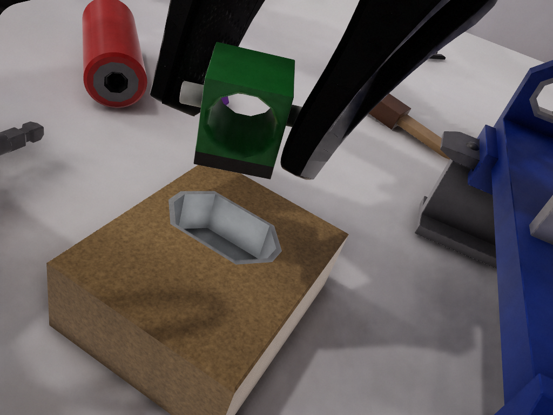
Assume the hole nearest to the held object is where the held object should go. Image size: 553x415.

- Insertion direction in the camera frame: [-0.26, 0.75, 0.61]
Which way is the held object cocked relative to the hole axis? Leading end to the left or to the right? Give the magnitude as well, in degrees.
Right, 2°
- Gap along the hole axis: 28 mm
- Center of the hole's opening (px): (224, 224)
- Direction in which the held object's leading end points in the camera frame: [-0.22, 0.70, 0.68]
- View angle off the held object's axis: 53°
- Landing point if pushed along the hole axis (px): (218, 221)
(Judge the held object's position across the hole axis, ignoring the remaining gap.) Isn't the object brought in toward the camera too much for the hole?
No
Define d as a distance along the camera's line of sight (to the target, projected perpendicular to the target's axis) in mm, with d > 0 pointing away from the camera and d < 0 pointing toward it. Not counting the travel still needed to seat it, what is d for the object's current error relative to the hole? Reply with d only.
1
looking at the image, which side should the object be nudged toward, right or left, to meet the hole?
right
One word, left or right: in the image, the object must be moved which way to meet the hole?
right
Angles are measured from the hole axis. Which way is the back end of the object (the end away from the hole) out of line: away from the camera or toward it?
Toward it
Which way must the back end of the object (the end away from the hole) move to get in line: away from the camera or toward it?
Away from the camera
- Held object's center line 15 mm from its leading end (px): (244, 108)
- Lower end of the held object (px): (236, 151)
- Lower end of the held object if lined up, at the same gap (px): (242, 154)
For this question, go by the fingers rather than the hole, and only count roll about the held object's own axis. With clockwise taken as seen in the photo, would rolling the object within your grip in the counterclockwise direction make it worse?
Yes
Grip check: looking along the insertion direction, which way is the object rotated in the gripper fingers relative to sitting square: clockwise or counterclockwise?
Counterclockwise
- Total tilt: 5°
